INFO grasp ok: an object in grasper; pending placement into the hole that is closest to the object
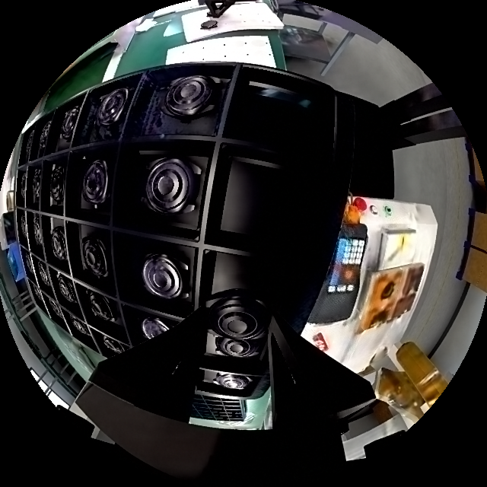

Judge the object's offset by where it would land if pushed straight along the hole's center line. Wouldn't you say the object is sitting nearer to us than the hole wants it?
No
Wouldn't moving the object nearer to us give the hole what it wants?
Yes
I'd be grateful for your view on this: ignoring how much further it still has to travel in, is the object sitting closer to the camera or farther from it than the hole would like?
farther
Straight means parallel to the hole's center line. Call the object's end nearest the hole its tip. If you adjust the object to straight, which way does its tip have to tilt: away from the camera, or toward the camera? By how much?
Away from the camera, 6 degrees
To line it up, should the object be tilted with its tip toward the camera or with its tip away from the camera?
Tilt it 6° with its tip away from the camera.
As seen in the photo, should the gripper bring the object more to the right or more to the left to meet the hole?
It should bring it more to the right.
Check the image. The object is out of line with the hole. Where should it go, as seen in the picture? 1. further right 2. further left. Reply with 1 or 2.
1
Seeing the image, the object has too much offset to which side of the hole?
The left
